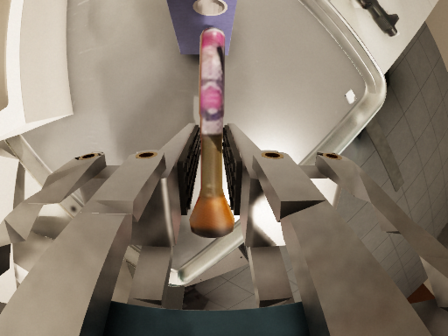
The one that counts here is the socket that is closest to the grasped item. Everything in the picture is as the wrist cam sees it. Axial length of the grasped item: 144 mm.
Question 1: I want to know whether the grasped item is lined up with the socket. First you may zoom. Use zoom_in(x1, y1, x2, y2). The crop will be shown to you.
zoom_in(150, 0, 290, 140)
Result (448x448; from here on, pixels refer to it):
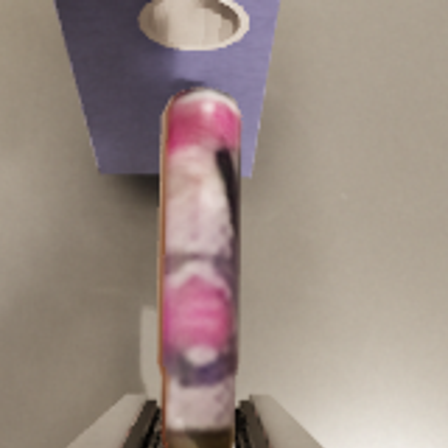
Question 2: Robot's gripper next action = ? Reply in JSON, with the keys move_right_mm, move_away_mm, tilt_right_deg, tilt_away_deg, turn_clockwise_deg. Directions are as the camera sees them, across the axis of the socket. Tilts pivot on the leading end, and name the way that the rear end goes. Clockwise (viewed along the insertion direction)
{"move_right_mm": -3.0, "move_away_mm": -12.7, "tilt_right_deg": -2, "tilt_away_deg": -10, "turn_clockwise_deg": 0}
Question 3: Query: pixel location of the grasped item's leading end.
[202, 99]
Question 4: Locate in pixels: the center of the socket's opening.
[193, 22]
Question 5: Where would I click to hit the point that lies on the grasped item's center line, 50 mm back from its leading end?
[198, 324]
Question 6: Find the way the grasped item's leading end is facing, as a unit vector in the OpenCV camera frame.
[0.01, -0.98, -0.19]
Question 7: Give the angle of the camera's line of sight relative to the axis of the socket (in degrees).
47 deg
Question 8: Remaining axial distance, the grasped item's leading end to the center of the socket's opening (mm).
11.4 mm
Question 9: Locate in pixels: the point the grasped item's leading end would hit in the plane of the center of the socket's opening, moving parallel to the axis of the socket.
[205, 60]
